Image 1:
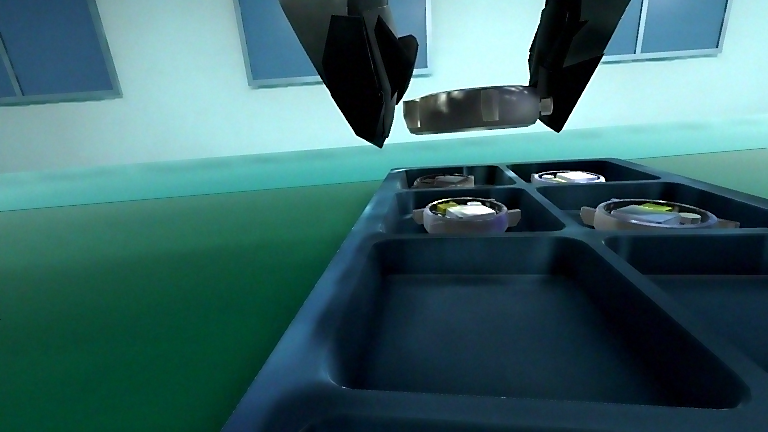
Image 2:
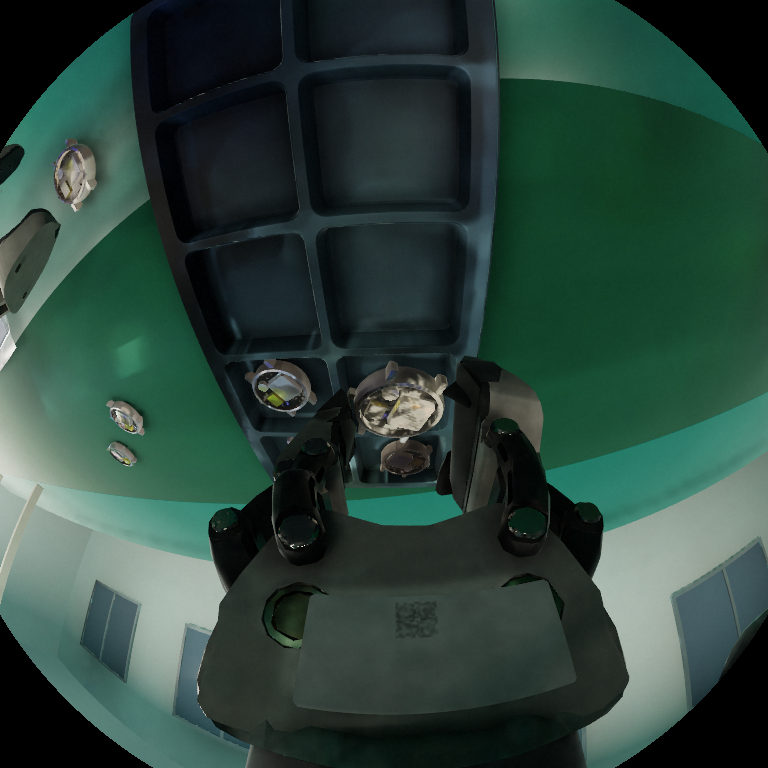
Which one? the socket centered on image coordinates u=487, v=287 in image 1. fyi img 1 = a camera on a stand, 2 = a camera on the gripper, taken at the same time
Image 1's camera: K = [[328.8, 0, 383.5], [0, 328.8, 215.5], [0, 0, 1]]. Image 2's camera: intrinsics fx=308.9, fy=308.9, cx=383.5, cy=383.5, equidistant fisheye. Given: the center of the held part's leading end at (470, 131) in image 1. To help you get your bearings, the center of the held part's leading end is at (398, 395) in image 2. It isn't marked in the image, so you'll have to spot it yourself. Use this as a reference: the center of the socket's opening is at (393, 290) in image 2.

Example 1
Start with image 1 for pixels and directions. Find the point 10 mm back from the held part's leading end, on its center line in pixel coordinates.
(469, 95)

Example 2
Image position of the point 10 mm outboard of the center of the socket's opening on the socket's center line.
(488, 247)

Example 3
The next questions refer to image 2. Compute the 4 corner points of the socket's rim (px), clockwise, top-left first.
(314, 229), (467, 223), (457, 345), (333, 348)

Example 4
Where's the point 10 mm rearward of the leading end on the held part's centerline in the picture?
(399, 414)

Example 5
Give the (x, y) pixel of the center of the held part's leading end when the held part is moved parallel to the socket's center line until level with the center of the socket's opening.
(397, 349)

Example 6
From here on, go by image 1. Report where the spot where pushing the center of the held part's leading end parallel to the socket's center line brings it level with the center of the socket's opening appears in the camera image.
(469, 235)

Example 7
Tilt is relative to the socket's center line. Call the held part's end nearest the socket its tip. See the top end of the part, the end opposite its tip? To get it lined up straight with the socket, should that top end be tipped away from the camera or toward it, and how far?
Toward the camera, 4.5 degrees.

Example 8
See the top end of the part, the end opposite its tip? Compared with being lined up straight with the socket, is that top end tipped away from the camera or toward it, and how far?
Away from the camera, 4.5 degrees.

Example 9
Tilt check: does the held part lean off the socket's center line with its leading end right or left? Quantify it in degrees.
Right, 1.3 deg

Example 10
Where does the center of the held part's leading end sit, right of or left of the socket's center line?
Left

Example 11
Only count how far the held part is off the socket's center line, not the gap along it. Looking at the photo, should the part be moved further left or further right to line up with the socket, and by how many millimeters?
Further right, 5.1 mm

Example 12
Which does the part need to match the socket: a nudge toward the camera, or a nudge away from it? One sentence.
It needs a nudge toward the camera.

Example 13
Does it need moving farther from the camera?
No.

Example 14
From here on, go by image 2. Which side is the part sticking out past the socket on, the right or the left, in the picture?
right

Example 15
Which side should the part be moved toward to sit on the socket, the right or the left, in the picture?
left
